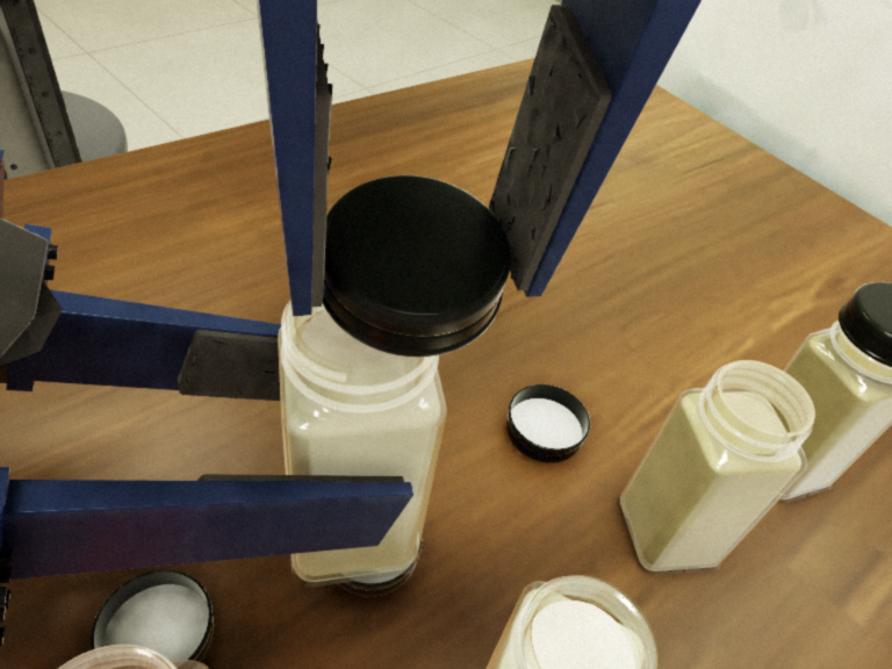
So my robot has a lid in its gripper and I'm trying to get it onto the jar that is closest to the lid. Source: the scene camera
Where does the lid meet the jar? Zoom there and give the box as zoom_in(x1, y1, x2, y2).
zoom_in(170, 60, 590, 480)
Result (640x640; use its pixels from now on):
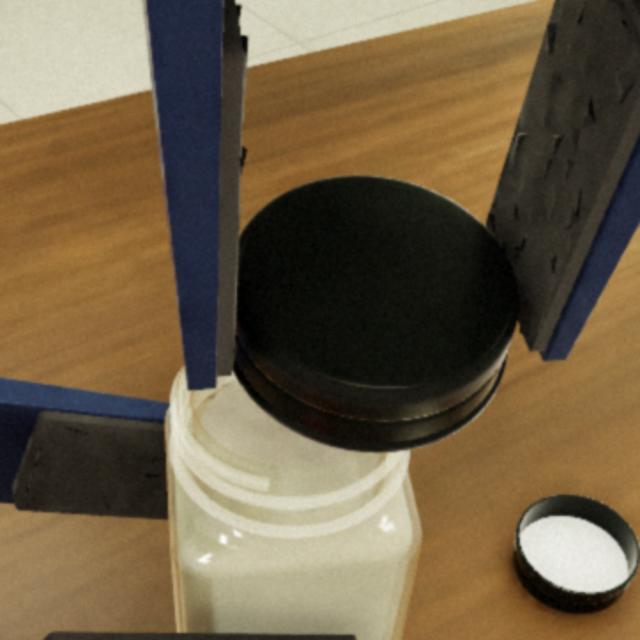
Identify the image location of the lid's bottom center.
x=366, y=333
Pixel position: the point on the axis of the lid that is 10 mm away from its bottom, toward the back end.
x=375, y=288
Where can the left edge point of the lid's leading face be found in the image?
x=223, y=317
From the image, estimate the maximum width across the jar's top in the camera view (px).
234
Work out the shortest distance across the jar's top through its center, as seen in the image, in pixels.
163
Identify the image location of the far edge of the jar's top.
x=302, y=310
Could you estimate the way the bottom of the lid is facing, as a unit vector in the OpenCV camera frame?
[-0.16, 0.55, 0.82]
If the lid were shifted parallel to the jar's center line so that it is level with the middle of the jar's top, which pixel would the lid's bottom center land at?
x=360, y=395
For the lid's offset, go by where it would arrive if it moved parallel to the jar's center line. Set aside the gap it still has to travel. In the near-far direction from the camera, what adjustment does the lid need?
Move it farther from the camera.
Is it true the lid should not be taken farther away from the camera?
No
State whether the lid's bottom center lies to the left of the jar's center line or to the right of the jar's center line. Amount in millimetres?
10 mm right
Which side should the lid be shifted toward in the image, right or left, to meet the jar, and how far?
Left, 10 mm
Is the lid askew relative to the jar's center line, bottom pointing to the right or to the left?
Left
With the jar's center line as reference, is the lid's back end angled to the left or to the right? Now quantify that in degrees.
2° right
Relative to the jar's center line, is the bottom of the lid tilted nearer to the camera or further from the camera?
Further
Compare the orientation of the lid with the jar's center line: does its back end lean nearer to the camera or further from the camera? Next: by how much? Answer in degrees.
10° nearer
